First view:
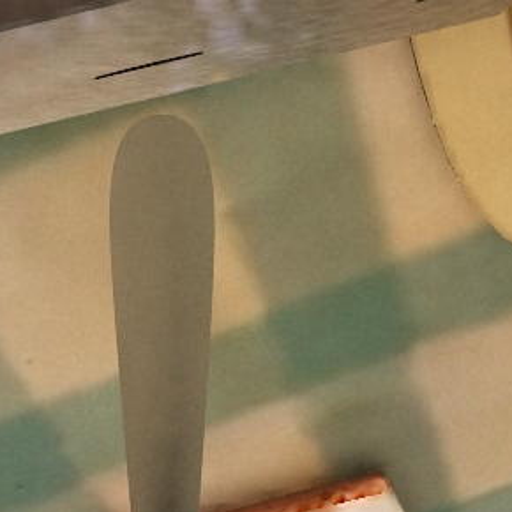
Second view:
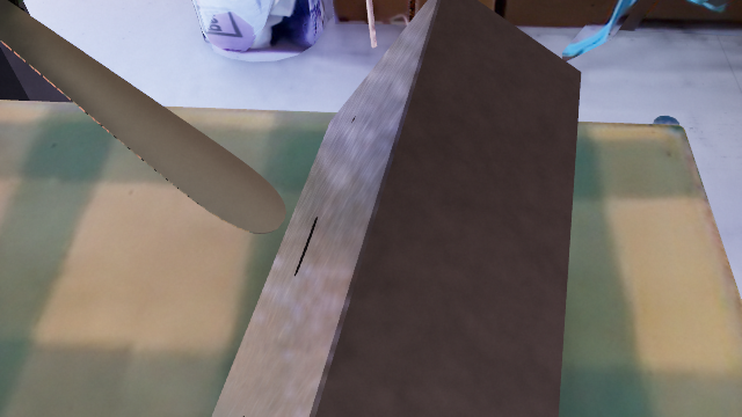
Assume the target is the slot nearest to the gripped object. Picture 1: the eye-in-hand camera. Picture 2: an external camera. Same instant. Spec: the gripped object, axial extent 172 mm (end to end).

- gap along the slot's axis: 7.7 mm
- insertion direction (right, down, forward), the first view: [-0.23, -0.97, -0.11]
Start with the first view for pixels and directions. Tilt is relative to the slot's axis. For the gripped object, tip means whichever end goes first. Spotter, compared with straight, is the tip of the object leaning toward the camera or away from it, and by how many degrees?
Toward the camera, 6°
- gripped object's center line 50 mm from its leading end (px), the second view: (87, 87)
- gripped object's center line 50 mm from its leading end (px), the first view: (164, 449)
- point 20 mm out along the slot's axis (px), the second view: (225, 202)
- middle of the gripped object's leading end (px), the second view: (281, 224)
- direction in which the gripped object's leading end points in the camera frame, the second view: [0.81, 0.58, 0.05]
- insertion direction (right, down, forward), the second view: [0.84, 0.47, 0.27]
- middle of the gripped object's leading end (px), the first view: (161, 114)
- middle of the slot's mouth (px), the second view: (307, 244)
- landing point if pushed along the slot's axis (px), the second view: (311, 240)
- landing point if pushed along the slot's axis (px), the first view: (148, 61)
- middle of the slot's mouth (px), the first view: (148, 65)
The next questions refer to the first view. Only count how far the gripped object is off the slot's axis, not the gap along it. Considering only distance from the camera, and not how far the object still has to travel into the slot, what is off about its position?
It is too close to the camera
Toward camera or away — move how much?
2.6 mm away from the camera.
